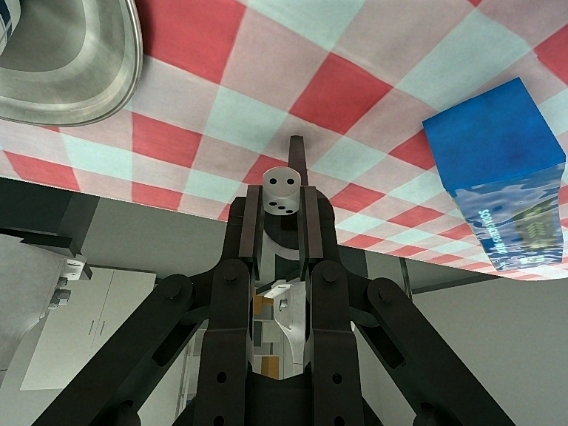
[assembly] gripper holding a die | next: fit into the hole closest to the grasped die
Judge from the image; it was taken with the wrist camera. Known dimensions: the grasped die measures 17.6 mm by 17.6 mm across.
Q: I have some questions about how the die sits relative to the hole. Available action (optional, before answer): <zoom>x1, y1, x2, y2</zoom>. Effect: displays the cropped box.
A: <zoom>230, 150, 340, 260</zoom>
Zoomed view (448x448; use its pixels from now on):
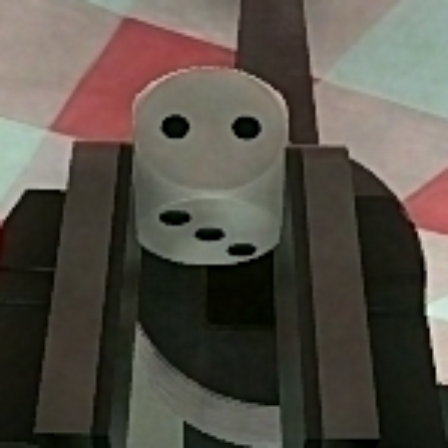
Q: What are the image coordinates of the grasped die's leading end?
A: (207, 205)
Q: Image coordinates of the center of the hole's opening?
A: (275, 263)
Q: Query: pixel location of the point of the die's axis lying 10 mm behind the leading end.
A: (209, 163)
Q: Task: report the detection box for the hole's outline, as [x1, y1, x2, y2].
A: [205, 201, 346, 328]
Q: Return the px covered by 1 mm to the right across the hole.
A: 7.5
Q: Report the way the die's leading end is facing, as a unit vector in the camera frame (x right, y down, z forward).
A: [-0.03, 0.45, 0.89]
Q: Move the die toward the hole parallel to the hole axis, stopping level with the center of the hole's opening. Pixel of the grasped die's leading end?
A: (205, 243)
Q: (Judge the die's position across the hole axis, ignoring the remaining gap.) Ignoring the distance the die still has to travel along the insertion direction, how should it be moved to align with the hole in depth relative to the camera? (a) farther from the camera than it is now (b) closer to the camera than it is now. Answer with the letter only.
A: b
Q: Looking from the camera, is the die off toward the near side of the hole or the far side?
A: Far side
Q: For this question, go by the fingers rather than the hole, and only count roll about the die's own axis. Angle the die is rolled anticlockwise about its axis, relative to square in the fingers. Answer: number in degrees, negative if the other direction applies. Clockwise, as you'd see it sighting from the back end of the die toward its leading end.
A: 1
